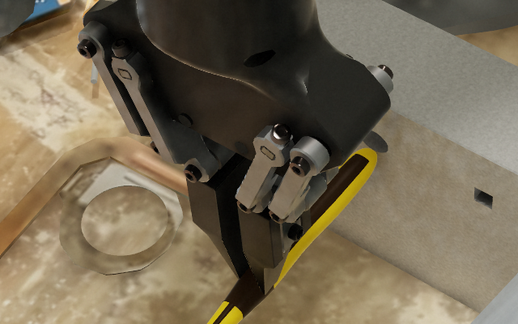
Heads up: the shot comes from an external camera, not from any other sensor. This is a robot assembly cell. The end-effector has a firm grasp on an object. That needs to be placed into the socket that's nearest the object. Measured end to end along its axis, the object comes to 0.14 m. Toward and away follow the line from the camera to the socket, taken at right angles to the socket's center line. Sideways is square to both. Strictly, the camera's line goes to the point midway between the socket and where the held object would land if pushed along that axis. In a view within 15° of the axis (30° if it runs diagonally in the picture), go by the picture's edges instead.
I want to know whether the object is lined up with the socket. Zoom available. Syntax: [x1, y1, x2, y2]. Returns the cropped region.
[310, 90, 440, 220]
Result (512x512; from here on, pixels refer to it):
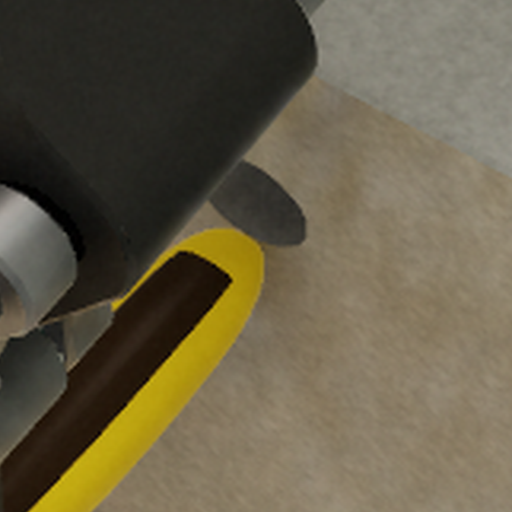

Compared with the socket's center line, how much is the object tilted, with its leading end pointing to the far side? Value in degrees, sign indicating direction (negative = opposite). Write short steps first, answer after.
If it were straight, the object would be seen about 59° from end-on
It's seen about 61° from end-on
Its back end leans 61 - 59 = 2° to the far side, so its leading end points to the near side
Answer: -2

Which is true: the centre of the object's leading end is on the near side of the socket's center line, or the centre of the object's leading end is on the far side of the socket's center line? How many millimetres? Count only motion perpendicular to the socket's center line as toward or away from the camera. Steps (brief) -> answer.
Leading end at [244, 241], socket at [250, 199]
Gap along the axis ≈ 0.9 mm
Pushed straight in, it lands at [250, 235]
Its miss has a component of 26.7 px to the far side
Scale that way ≈ 5.76 px/mm
Offset = 26.7 / 5.76 = 4.6 mm
Answer: 4.6 mm to the far side
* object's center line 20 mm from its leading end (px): [113, 391]
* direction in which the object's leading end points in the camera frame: [0.60, -0.66, 0.45]
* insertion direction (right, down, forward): [0.60, -0.65, 0.47]
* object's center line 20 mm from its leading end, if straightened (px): [115, 389]
